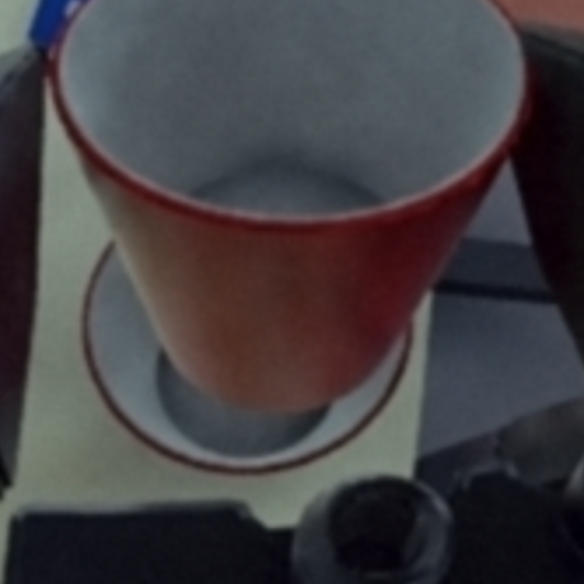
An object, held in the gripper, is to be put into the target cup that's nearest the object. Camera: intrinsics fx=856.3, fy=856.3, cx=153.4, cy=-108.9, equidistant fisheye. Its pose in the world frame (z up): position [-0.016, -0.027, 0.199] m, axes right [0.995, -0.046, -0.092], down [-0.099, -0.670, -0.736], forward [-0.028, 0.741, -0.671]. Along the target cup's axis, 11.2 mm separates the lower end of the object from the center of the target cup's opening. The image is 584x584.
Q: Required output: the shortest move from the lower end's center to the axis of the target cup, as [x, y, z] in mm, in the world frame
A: [-4.1, 4.2, 0.0]
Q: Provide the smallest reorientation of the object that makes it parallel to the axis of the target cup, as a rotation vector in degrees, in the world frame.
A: [16, -2, 0]
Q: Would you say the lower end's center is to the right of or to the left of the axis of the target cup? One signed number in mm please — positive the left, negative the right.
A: -4.7
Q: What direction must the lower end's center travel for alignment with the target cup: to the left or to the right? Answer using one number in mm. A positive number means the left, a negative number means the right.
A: 4.7
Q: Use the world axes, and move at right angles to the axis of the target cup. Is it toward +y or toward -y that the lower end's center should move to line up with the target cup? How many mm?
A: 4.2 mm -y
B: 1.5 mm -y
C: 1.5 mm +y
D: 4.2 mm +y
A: D
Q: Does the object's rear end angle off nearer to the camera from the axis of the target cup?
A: no
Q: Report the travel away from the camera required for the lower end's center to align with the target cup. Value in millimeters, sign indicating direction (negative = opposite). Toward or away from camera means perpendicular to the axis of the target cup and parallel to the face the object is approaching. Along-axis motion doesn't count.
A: 3.6
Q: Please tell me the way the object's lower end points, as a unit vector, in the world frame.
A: [-0.04, -0.28, -0.96]
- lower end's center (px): [278, 313]
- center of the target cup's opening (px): [248, 314]
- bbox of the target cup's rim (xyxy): [92, 181, 401, 464]
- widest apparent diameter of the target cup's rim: 311 px
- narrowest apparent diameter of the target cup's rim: 282 px
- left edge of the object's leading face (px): [158, 308]
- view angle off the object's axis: 35.6 deg
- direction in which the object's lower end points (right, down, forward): [0.06, 0.90, 0.44]
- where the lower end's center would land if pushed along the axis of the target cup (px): [276, 335]
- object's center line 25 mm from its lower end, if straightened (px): [284, 247]
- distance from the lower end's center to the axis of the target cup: 5.9 mm
